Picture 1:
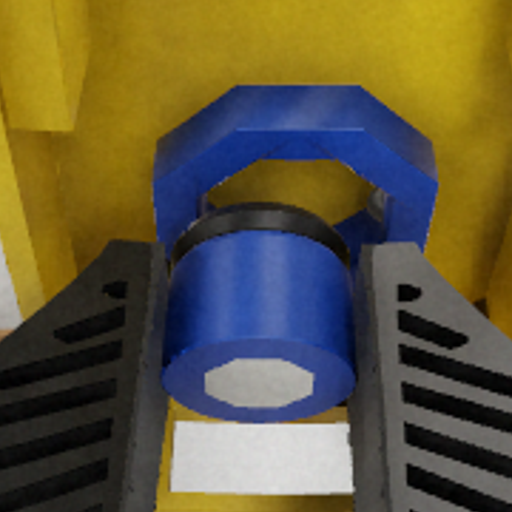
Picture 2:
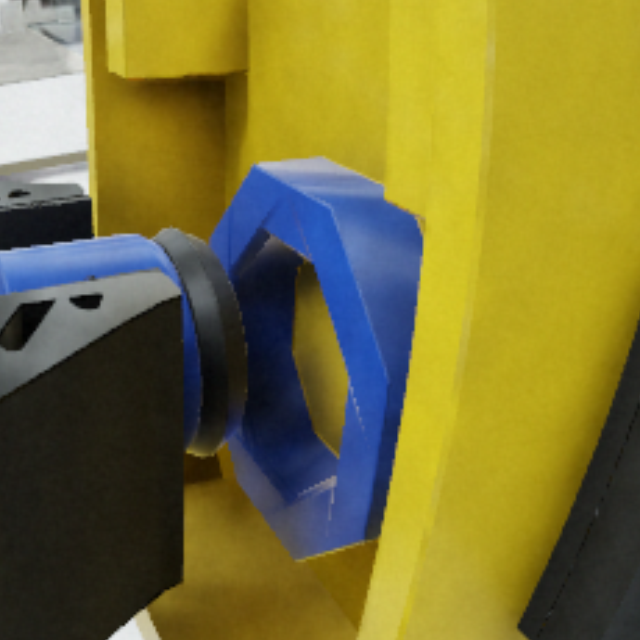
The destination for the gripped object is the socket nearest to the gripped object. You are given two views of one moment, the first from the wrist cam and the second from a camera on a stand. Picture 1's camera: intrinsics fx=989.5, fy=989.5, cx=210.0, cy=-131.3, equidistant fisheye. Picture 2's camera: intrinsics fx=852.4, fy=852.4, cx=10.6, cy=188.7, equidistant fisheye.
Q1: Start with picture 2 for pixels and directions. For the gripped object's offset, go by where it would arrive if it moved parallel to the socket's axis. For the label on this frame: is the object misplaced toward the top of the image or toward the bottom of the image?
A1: Top
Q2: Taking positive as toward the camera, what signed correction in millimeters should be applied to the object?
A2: +2.6 mm
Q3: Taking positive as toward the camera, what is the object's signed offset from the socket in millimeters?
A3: -2.6 mm
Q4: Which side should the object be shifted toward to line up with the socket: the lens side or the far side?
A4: the lens side
